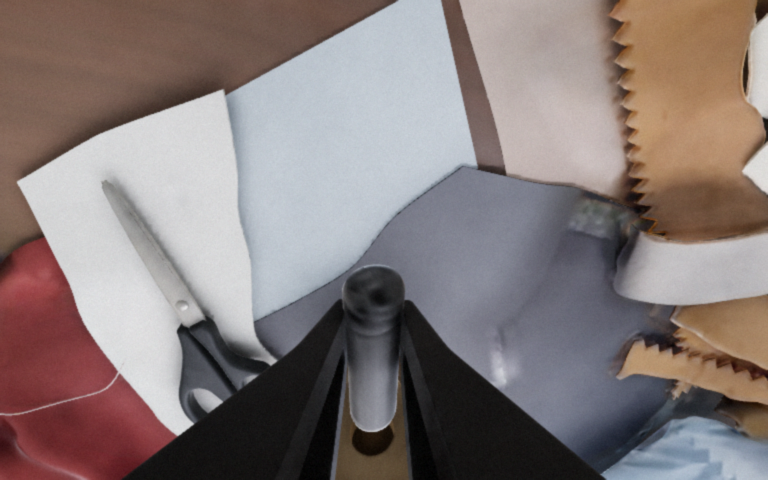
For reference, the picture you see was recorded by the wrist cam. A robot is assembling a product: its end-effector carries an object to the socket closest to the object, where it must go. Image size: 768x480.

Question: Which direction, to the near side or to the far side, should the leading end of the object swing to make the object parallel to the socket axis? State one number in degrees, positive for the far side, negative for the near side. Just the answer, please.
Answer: 16
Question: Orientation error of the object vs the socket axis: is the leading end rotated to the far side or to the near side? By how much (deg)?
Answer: near side, 16°
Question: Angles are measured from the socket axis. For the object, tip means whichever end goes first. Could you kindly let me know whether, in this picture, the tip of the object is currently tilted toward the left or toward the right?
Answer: The tip is tilted toward the left.
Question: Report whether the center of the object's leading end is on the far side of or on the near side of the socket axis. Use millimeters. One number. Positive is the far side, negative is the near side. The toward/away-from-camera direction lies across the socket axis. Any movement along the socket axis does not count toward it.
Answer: -3.8
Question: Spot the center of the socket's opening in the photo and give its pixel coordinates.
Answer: [372, 430]
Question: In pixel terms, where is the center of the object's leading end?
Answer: [372, 415]
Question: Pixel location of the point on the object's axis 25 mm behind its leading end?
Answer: [372, 366]
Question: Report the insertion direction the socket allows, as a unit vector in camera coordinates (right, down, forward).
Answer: [0.01, 0.68, 0.73]
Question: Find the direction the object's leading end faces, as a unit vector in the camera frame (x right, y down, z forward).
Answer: [-0.01, 0.86, 0.51]
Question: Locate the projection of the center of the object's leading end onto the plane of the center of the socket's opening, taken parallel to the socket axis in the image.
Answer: [374, 440]
